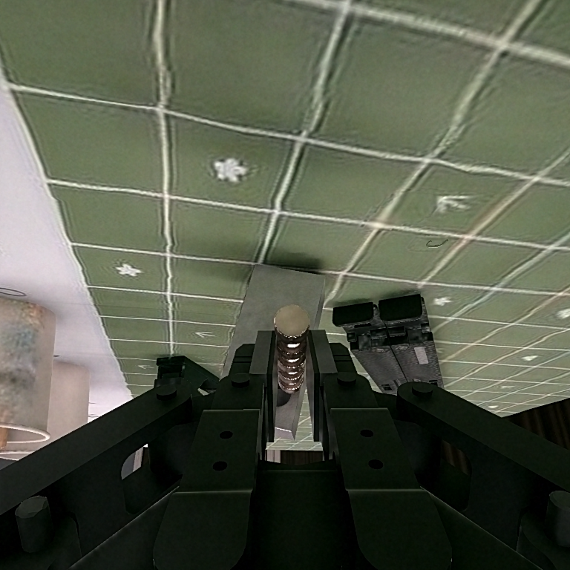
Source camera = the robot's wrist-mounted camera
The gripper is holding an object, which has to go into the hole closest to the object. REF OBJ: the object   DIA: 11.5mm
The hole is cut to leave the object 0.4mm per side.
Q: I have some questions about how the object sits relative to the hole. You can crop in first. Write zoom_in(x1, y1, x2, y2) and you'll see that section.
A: zoom_in(230, 340, 330, 440)
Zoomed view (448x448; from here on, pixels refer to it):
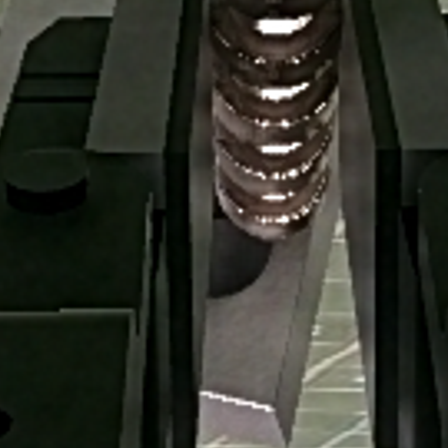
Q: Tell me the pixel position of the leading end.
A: [272, 205]
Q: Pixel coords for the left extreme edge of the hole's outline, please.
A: [157, 240]
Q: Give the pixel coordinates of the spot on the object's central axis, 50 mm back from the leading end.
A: [274, 49]
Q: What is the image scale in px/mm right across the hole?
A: 9.3
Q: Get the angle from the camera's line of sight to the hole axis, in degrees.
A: 14°
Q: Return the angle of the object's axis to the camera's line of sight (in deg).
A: 15°
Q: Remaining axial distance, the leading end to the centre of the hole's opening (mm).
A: Can't tell exactly when looking along the axis: probably 0 to 13 mm. A look from the side would settle it.
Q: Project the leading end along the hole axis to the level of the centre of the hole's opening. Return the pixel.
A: [272, 208]
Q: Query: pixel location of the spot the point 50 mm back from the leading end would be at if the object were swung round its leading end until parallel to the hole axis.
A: [238, 56]
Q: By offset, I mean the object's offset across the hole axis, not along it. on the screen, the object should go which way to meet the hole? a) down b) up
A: a
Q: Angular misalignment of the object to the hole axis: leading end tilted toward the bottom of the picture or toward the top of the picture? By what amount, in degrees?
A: down, 1°
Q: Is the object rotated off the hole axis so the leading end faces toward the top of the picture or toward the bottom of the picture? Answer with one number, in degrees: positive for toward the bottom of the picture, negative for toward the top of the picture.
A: 1
